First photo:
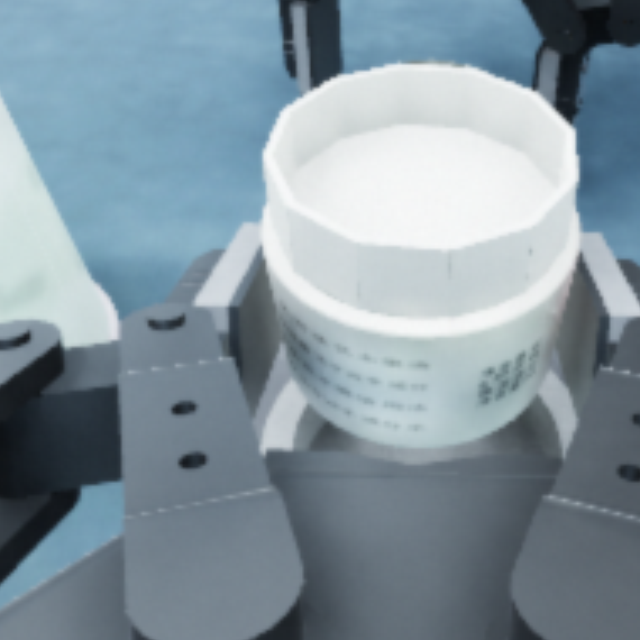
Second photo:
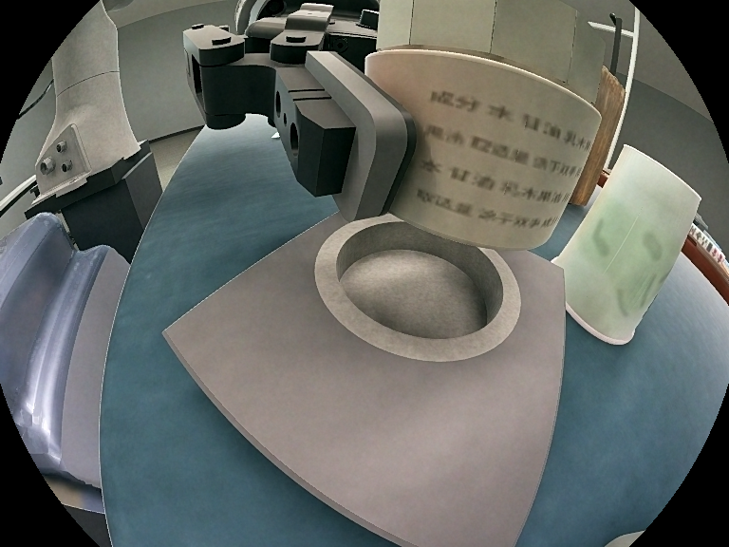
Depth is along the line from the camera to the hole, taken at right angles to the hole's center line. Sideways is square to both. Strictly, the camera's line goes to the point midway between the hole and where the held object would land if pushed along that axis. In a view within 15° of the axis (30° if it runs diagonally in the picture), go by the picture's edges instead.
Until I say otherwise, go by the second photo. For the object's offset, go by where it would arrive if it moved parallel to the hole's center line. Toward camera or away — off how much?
1 mm toward the camera.
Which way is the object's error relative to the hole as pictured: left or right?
Right
